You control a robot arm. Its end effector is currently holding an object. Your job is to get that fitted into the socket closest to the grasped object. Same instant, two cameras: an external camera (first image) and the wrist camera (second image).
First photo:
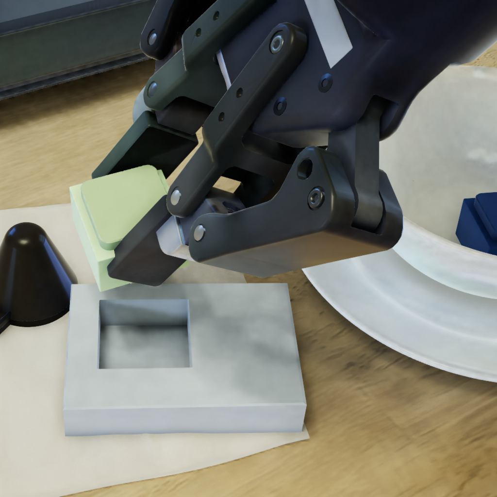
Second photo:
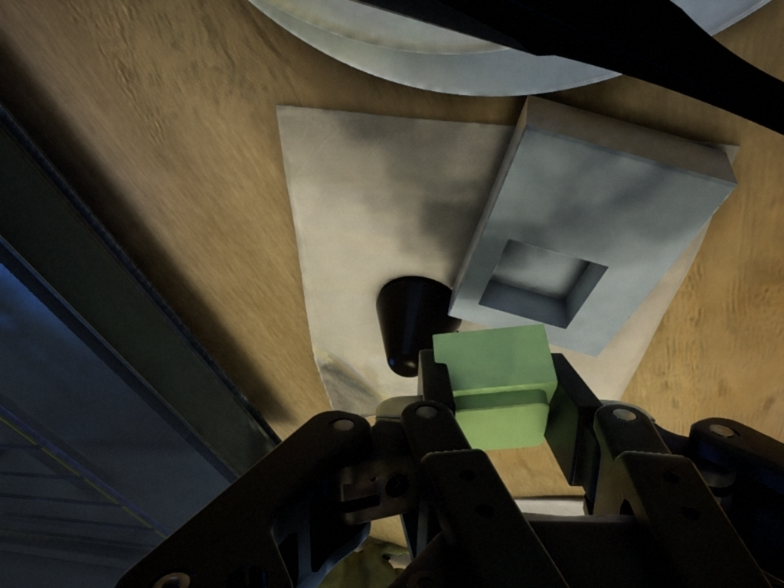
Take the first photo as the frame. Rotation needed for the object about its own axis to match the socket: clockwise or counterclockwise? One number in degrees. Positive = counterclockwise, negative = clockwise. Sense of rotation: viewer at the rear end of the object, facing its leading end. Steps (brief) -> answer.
Across its leading end, its midline runs from (86, 255) to (173, 230)
Matched to the socket, that would run from (84, 242) to (176, 241)
So it's rolled about 18° counterclockwise
Answer: -18

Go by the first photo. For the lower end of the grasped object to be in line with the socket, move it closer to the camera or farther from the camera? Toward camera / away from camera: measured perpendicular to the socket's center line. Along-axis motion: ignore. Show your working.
The first photo: leading end at (130, 242), socket at (144, 332)
The second photo: leading end at (488, 358), socket at (539, 286)
Let g be the gap along the axis, d the offset away from the first photo's camera, and s the offset to the right in the first photo
s ≈ -5.1 mm
In the first photo it looks 31.4 mm out along the axis: 0.67 g + 0.75 d + 0.01 s = 31.4
In the second photo it looks 22.8 mm out along the axis: 0.7 g - 0.24 d - 0.67 s = 22.8
Solving: g = 32.2 mm, d = 13.2 mm
Answer: closer

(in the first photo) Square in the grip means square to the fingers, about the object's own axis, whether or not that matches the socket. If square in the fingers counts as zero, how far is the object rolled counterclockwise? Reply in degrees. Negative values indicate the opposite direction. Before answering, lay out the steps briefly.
Across its leading end, its midline runs from (86, 255) to (173, 230)
Square in the fingers, that would run from (84, 249) to (175, 235)
So it's rolled about 9° counterclockwise
Answer: 9

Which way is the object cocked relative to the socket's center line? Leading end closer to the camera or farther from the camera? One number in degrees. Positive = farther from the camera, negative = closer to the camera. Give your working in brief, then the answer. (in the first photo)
If it were straight, the object would be seen about 47° from end-on
It's seen about 34° from end-on
Its rear end leans 47 - 34 = 13° closer to the camera, so its leading end points farther from the camera
Answer: 13

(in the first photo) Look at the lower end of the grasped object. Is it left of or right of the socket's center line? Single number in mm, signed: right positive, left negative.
-5.1

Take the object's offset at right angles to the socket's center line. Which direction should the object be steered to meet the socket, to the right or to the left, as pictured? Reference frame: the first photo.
It should be steered to the right.

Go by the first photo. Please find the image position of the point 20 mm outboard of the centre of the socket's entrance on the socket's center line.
(144, 294)

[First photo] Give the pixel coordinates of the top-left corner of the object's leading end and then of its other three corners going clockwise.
(72, 219), (158, 195), (188, 266), (100, 292)

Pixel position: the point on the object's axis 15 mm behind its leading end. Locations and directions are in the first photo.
(129, 217)

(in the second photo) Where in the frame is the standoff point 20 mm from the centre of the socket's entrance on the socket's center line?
(537, 331)

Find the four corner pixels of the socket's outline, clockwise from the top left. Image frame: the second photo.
(508, 238), (608, 266), (565, 329), (477, 304)

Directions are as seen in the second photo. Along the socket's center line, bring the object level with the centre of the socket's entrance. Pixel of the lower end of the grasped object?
(496, 285)

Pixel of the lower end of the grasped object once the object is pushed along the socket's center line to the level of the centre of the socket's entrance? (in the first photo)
(130, 305)
